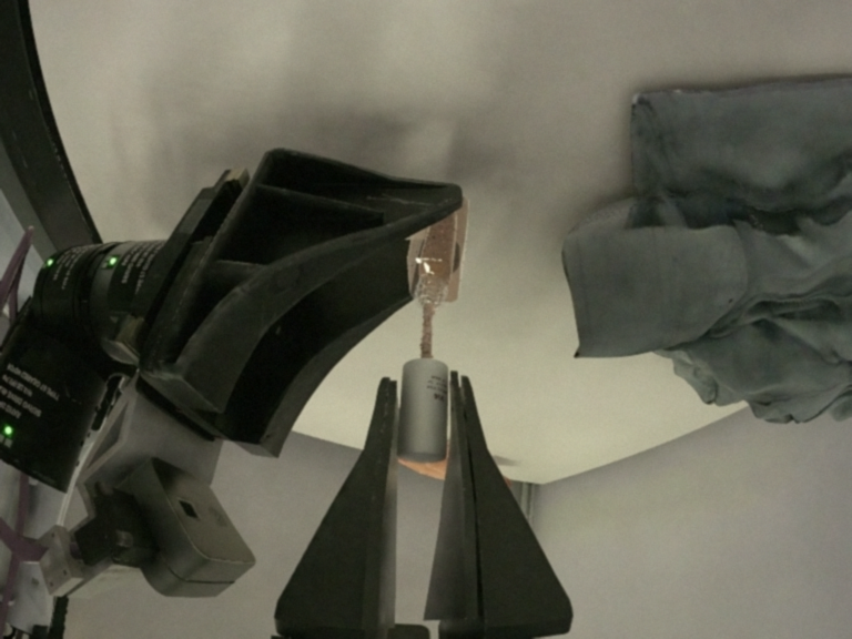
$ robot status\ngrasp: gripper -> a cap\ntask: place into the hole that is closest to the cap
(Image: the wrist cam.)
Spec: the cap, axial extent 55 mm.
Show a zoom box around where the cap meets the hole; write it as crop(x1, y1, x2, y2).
crop(370, 250, 490, 370)
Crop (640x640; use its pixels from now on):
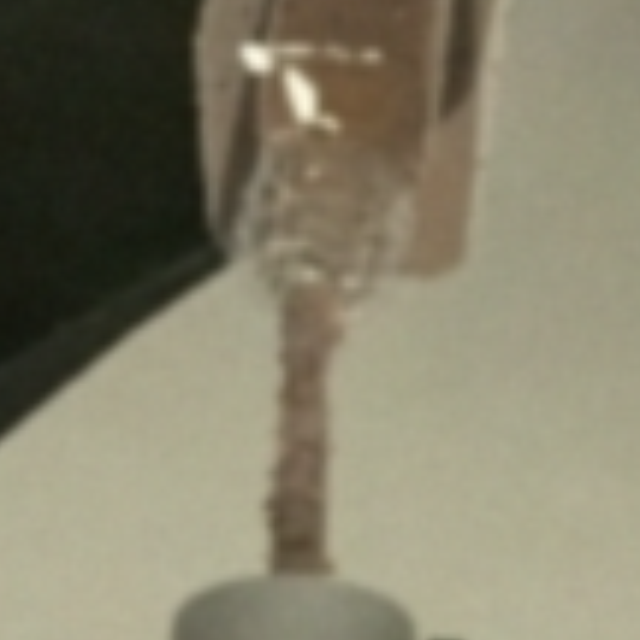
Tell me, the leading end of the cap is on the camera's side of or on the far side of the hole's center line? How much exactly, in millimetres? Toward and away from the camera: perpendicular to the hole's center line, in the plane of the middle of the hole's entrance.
1.9 mm to the camera's side
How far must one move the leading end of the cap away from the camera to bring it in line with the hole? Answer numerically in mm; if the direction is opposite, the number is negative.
1.9
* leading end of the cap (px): (311, 287)
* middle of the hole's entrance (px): (312, 288)
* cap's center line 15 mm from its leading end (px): (302, 483)
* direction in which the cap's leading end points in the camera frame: [0.04, -0.84, 0.55]
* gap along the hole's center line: 1.3 mm
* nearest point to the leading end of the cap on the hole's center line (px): (309, 303)
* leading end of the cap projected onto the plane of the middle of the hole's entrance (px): (314, 271)
